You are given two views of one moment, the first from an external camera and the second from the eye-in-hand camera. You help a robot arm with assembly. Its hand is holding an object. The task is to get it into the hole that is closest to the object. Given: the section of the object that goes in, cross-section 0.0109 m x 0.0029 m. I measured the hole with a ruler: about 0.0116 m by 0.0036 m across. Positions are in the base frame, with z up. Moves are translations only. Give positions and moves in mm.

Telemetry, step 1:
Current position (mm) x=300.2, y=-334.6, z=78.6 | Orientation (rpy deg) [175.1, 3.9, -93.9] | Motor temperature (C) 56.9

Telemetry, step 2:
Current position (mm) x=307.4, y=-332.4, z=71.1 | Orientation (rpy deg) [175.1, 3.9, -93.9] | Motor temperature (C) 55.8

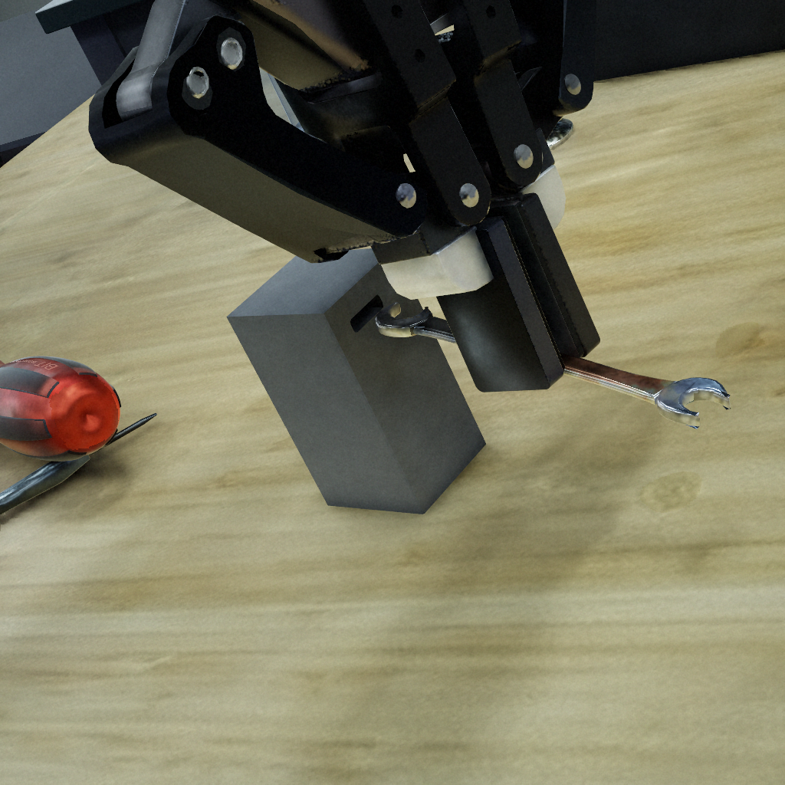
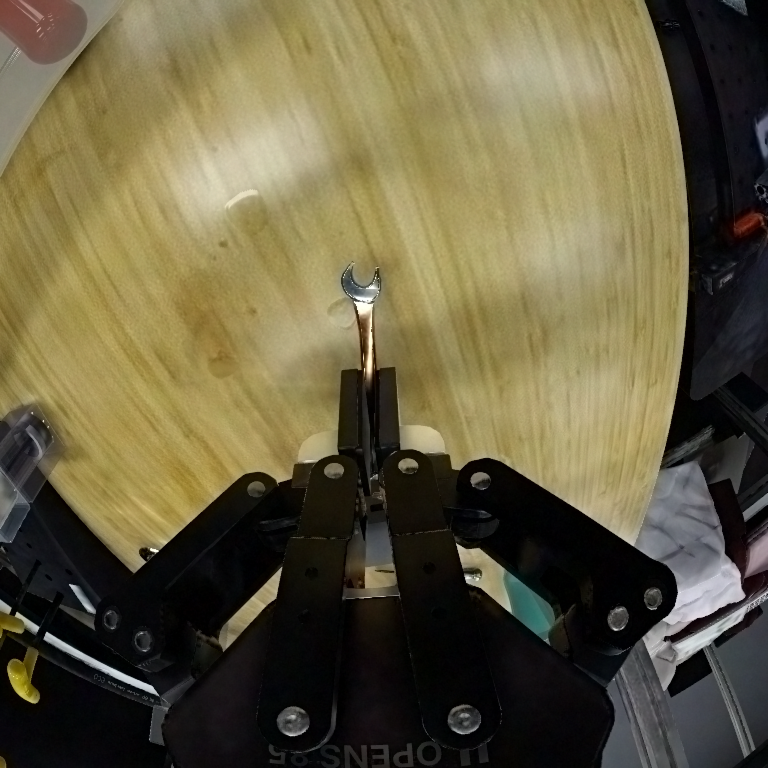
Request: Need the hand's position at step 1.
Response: x=300.2, y=-334.6, z=78.6
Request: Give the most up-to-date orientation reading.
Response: [175.1, 3.9, -93.9]
